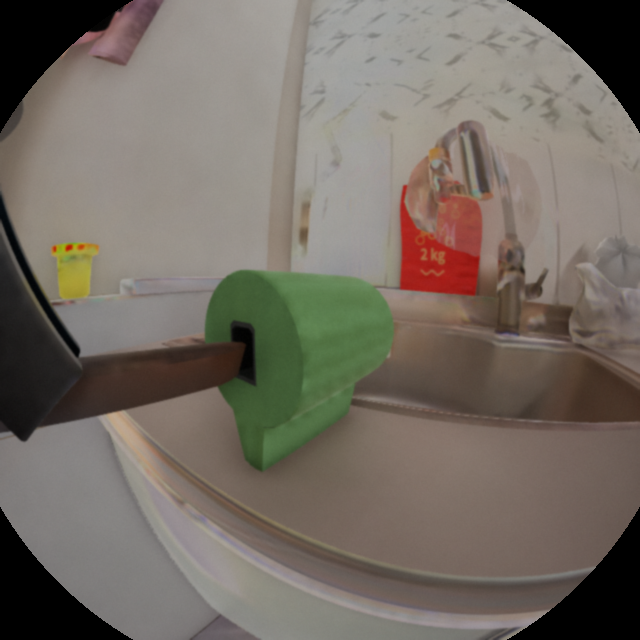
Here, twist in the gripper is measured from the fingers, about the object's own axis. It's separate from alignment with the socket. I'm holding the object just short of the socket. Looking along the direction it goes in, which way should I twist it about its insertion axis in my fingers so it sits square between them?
Counterclockwise
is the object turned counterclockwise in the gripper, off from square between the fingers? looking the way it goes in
no
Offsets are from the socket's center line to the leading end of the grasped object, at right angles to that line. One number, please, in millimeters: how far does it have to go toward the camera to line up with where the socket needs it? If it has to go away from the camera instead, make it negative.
-3.7 mm
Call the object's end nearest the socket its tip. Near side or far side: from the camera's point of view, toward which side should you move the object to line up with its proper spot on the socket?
Far side
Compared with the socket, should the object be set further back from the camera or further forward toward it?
Further back
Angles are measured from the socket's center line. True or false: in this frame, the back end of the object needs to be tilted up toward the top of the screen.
False
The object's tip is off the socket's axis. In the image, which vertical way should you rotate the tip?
Up
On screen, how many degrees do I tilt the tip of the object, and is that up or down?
2°, up
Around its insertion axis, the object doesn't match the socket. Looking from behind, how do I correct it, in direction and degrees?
Counter-clockwise by 23°
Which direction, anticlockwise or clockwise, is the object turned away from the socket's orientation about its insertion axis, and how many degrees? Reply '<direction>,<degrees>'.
clockwise,23
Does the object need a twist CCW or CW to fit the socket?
It needs a 23° twist CCW.
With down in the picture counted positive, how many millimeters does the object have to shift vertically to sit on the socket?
-1.9 mm
